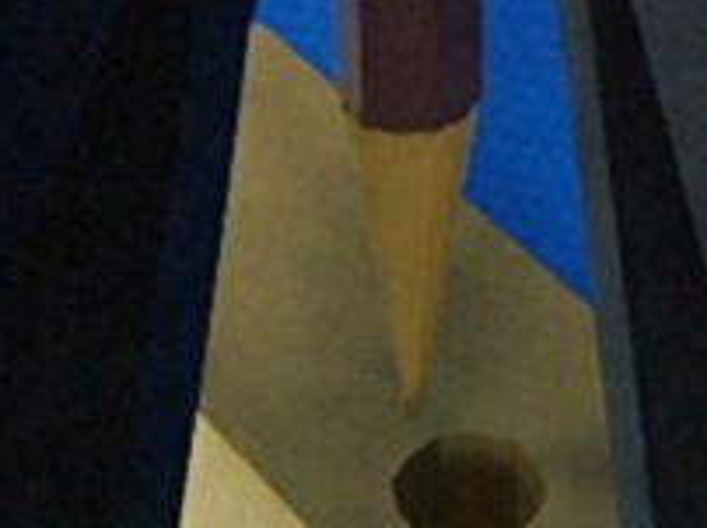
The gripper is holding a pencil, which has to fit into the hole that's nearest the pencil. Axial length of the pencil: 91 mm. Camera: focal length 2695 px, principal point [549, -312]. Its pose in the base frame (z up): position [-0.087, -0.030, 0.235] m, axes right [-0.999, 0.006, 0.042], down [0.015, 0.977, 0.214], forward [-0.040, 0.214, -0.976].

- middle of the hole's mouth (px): [469, 489]
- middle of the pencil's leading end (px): [414, 418]
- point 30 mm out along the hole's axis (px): [464, 24]
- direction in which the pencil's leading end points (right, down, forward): [-0.01, 0.90, 0.43]
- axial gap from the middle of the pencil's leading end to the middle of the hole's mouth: 3 mm

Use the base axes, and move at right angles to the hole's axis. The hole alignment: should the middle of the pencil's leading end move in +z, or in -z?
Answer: +z

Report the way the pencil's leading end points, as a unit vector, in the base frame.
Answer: [0.01, 0.97, -0.23]

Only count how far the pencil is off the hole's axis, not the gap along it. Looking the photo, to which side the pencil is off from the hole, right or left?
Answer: Left

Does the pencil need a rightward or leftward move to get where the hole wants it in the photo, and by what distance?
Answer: Rightward, 3 mm

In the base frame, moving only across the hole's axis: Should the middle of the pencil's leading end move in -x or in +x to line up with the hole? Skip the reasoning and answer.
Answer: -x

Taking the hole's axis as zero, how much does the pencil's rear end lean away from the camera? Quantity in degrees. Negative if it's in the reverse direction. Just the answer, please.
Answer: +5

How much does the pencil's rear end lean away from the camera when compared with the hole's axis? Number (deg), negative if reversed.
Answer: +5

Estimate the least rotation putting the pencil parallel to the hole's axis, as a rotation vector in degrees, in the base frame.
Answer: [-5, 0, 0]

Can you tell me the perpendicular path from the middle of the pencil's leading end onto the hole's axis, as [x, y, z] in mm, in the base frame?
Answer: [-2.8, 0.7, 2.1]

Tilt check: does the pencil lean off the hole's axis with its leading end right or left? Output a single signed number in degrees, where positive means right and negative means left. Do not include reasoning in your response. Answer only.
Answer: 0

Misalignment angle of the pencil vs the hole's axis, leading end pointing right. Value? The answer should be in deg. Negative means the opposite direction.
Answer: 0

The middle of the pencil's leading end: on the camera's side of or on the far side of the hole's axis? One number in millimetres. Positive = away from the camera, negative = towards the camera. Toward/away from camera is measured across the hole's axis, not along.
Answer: +2

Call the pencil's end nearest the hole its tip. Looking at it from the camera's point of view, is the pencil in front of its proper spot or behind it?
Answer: behind
